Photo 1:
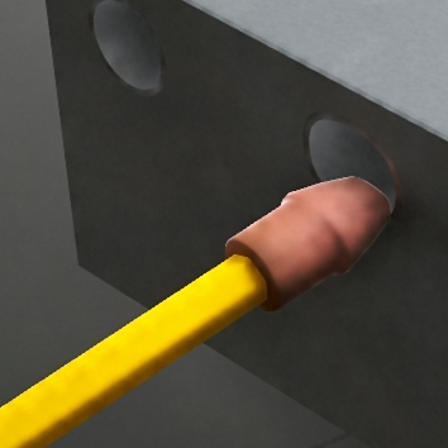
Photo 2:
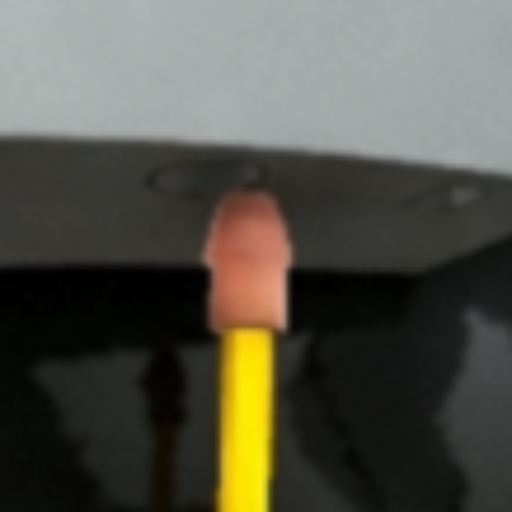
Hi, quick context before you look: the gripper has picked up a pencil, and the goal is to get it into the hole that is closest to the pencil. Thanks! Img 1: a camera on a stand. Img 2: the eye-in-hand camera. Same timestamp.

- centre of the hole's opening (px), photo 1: [351, 169]
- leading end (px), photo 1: [374, 195]
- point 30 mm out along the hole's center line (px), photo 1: [196, 270]
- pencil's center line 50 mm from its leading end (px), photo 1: [88, 383]
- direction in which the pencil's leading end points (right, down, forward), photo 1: [0.75, -0.50, 0.44]
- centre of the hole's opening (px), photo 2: [206, 177]
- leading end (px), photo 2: [248, 194]
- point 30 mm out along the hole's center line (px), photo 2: [227, 362]
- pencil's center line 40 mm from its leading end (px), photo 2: [245, 443]
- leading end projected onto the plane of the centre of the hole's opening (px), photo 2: [246, 179]
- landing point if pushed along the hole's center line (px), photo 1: [387, 187]

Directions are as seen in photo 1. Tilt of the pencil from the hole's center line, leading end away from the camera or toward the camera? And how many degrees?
toward, 7°

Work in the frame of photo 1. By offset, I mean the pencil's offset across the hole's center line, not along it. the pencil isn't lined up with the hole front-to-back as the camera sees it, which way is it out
forward, toward the camera
